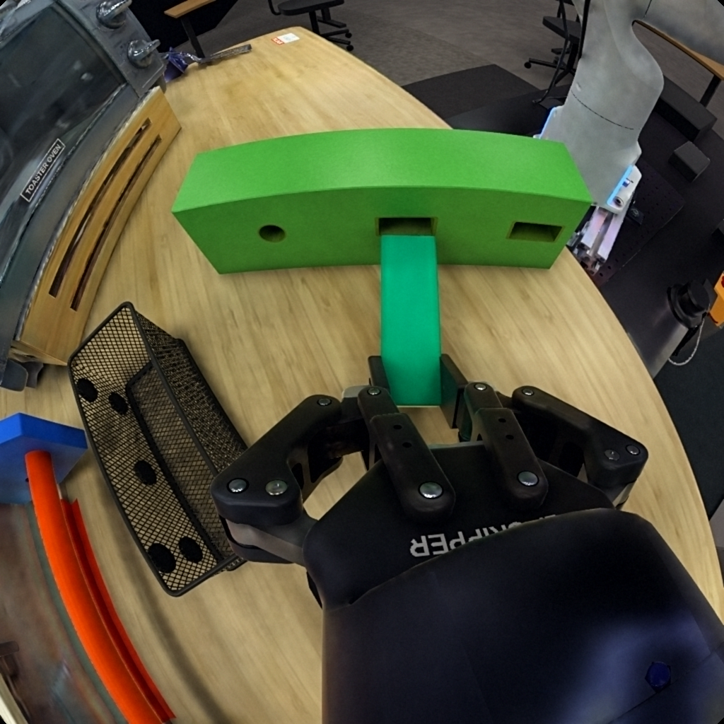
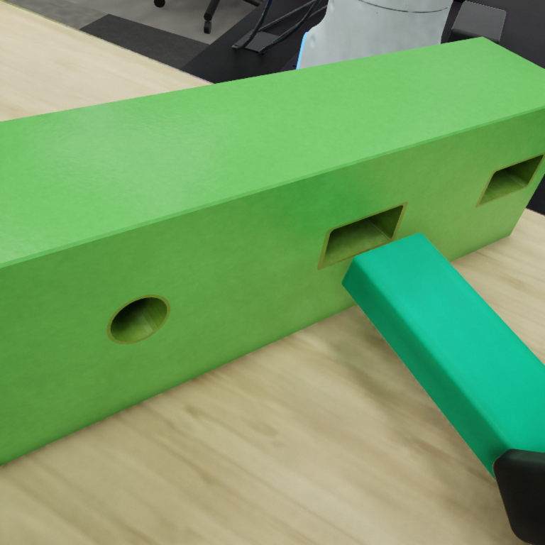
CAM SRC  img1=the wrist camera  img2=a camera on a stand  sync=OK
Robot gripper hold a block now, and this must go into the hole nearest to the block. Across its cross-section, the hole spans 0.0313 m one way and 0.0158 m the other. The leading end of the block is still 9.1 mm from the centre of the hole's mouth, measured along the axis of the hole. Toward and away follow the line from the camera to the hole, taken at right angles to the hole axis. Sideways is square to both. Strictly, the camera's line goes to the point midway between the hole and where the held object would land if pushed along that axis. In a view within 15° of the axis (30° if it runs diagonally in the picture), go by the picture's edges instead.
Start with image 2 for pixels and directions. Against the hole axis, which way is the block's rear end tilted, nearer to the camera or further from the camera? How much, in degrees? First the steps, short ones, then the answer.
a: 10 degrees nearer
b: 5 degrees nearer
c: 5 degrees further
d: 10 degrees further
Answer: If it were straight, the block would be seen about 63° from end-on
It's seen about 68° from end-on
Its rear end leans 68 - 63 = 5° further from the camera, so its leading end points nearer to the camera
Answer: c
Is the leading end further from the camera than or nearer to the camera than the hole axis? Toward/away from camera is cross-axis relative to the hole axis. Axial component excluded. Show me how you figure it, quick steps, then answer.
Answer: Image 2: leading end at (380, 256), hole at (363, 235)
Image 1: leading end at (407, 241), hole at (406, 226)
Let g be the gap along the axis, d the offset away from image 2's camera, and s the offset downward in image 2
s ≈ 1.1 mm
In image 2 it looks 8.7 mm out along the axis: 0.87 g + 0.49 d = 8.7
In image 1 it looks 0.2 mm across the axis (right is positive): 0.65 d - 0.76 s = 0.2
Solving: g = 9.1 mm, d = 1.6 mm
Answer: Further
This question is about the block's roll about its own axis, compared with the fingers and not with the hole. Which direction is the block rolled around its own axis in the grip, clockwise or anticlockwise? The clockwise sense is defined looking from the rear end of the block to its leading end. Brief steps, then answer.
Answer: Across its leading end, its midline runs from (345, 269) to (412, 244)
Square in the fingers, that would run from (347, 266) to (410, 247)
So it's rolled about 6° anticlockwise
Answer: Anticlockwise
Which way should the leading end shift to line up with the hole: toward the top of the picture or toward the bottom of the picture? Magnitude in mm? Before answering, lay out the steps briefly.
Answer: Leading end at (380, 256), hole at (363, 235)
Gap along the axis ≈ 9.1 mm
Pushed straight in, it lands at (362, 239)
Its miss has a component of 3.3 px toward the bottom of the picture
Scale that way ≈ 3.06 px/mm
Offset = 3.3 / 3.06 = 1.1 mm
Answer: Up, 1.1 mm
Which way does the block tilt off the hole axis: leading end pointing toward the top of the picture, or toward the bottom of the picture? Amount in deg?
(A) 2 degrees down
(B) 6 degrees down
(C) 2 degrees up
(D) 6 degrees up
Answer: D
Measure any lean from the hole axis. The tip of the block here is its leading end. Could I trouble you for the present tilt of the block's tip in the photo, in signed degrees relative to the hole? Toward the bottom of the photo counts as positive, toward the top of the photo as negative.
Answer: -6°
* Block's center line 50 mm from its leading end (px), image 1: (409, 326)
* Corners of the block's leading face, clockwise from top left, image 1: (380, 234), (435, 235), (432, 247), (381, 246)
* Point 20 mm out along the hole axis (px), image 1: (407, 254)
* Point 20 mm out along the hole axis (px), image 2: (404, 274)
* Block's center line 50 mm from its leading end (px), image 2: (488, 382)
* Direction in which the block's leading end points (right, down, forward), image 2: [-0.52, -0.72, 0.45]
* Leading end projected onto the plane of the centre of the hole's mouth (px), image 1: (406, 228)
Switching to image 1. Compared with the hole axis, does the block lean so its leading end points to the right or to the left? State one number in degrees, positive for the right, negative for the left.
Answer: 1
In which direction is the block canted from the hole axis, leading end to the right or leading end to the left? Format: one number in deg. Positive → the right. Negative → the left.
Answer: 1
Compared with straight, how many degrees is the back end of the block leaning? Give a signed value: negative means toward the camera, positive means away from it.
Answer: +7°
